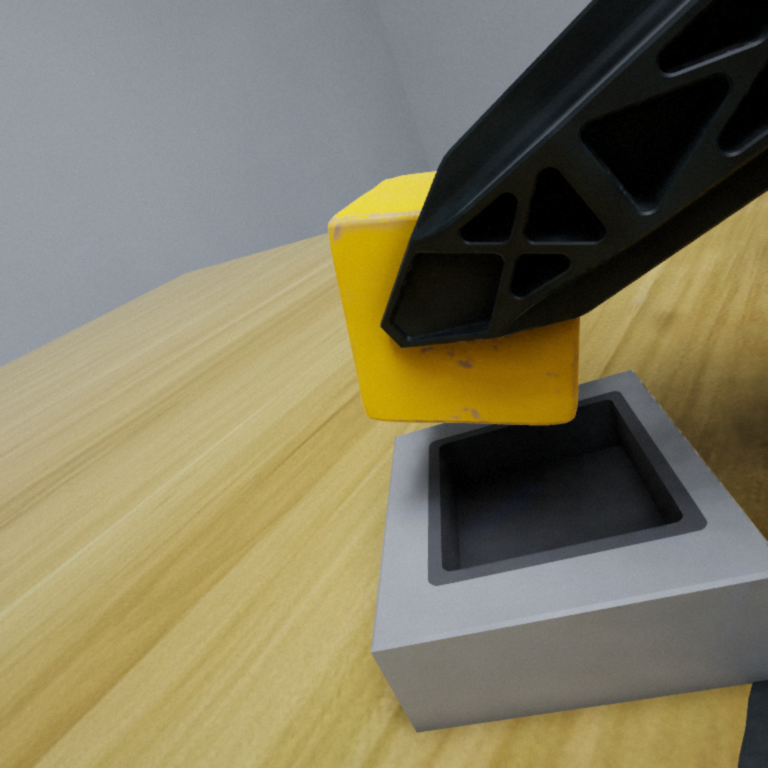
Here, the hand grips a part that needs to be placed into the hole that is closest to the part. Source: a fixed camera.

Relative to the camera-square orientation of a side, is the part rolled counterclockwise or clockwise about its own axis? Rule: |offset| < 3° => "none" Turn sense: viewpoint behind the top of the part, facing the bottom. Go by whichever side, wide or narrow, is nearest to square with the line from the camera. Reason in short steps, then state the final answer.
Across its bottom, its midline runs from [388, 375] to [574, 374]
Square to the camera, that would run from [386, 381] to [572, 367]
So it's rolled about 9° clockwise
Answer: clockwise
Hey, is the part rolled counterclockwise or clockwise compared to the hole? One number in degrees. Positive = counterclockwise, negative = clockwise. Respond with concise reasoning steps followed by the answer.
Across its bottom, its midline runs from [388, 375] to [574, 374]
Matched to the hole, that would run from [386, 384] to [571, 365]
So it's rolled about 11° clockwise
Answer: -11
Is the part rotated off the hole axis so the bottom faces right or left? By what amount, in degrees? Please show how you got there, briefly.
Bottom at [476, 375]
10 mm back along its center line: [473, 333]
If it were straight, that would be at [462, 334]
The difference has a component of 10.5 px right
At about 4.82 px/mm, that's 10.5 / 4.82 = 2.2 mm
Its top leans asin(2.2 / 10) = 13° that way, so its bottom points left
Answer: 13° left
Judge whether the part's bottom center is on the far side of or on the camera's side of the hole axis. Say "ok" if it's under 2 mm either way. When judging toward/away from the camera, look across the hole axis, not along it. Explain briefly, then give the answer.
Bottom at [476, 375], hole at [536, 475]
Gap along the axis ≈ 23.9 mm
Pushed straight in, it lands at [506, 460]
Its miss has a component of 21.8 px away from the camera
Scale that way ≈ 2.67 px/mm
Offset = 21.8 / 2.67 = 8.2 mm
Answer: far side
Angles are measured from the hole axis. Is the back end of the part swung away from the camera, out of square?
No
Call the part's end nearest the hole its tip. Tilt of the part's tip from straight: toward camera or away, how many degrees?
Away, 3°
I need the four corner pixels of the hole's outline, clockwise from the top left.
[438, 445], [610, 398], [686, 520], [441, 573]
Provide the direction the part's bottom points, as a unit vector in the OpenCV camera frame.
[0.15, 0.87, 0.48]
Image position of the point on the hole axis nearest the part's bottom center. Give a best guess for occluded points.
[507, 383]
